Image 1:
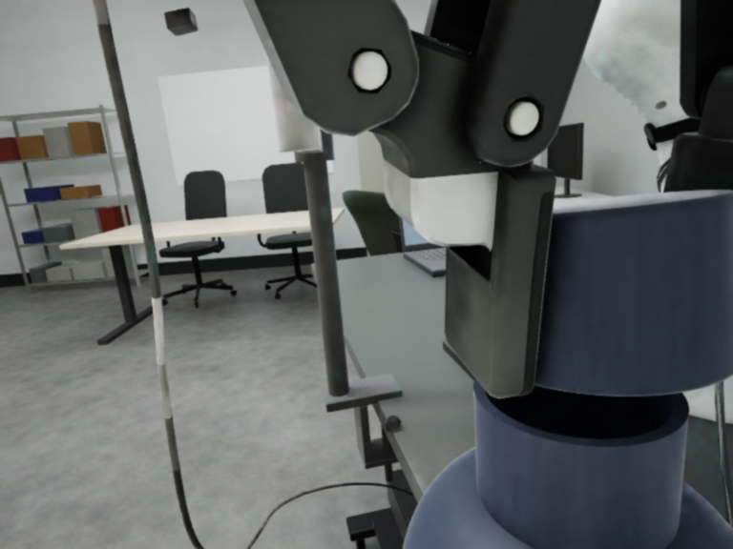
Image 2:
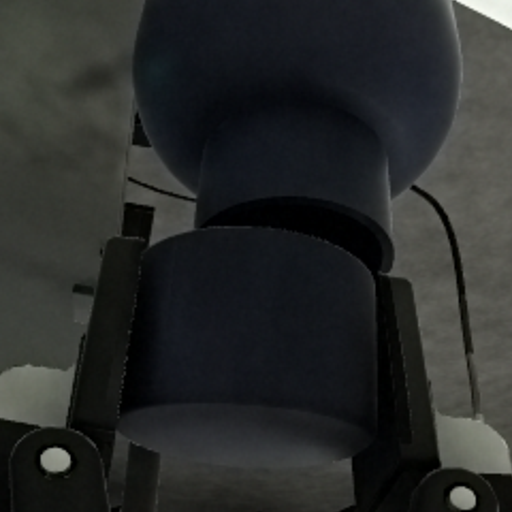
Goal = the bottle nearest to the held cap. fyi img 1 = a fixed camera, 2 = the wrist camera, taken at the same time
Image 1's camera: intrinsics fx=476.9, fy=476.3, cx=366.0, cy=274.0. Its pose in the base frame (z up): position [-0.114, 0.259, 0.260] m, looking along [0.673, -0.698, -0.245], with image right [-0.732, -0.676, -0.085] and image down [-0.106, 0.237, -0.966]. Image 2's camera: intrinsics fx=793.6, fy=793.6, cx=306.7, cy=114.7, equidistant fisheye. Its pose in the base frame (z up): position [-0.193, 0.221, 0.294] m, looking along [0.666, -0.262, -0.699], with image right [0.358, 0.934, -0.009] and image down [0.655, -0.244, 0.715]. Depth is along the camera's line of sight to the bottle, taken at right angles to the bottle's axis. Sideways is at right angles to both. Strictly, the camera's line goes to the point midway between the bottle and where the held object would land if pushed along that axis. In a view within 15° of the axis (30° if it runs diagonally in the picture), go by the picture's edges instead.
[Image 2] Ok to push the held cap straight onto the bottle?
Not yet. Swing the held cap's back end 6° to the near side, pivoting on its leading end. Move the held cap 6.7 mm right. Then push it straight on.
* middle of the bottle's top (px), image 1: (572, 388)
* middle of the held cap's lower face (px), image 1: (601, 352)
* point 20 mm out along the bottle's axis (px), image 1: (574, 286)
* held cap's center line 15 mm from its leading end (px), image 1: (597, 274)
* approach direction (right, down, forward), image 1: [0.09, 0.97, 0.24]
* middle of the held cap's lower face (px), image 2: (253, 284)
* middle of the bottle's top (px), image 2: (292, 259)
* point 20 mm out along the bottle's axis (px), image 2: (289, 359)
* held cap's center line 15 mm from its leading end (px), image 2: (248, 364)
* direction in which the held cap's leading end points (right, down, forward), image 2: [0.02, -0.79, 0.62]
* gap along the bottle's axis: 5.8 mm
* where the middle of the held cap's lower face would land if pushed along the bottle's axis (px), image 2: (254, 256)
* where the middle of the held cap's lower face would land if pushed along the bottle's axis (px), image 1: (600, 380)
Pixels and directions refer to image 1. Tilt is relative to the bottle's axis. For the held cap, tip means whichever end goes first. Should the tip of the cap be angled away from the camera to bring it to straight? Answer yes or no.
yes
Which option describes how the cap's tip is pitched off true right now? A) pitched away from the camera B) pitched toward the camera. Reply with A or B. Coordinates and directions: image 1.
B
